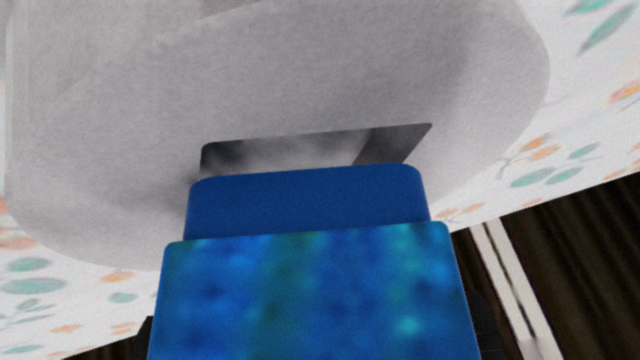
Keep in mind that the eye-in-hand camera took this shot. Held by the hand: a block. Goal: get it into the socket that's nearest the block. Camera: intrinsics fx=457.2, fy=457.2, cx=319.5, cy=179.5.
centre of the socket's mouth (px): [301, 188]
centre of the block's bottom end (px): [311, 228]
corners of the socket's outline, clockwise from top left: [201, 142], [437, 122], [358, 214], [192, 241]
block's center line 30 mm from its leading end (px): [316, 333]
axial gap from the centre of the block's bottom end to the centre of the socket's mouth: 12.6 mm
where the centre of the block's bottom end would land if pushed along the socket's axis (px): [300, 190]
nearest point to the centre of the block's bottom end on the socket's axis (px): [312, 227]

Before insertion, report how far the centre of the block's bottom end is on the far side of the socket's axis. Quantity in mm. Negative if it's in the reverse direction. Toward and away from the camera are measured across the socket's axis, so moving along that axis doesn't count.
1.3

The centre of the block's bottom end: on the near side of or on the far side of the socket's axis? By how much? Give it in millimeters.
far side, 1.3 mm

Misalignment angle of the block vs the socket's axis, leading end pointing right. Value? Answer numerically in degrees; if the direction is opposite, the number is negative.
11

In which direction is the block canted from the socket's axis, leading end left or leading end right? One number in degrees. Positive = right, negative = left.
11

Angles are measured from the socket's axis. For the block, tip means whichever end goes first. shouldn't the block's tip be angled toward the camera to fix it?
yes

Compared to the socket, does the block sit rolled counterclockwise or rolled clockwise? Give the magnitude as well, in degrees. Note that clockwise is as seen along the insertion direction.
counterclockwise, 17°

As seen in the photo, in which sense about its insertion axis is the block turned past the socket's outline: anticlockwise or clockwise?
anticlockwise

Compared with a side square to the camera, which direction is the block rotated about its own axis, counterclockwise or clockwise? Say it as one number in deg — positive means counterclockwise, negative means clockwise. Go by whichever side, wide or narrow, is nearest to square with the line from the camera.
3
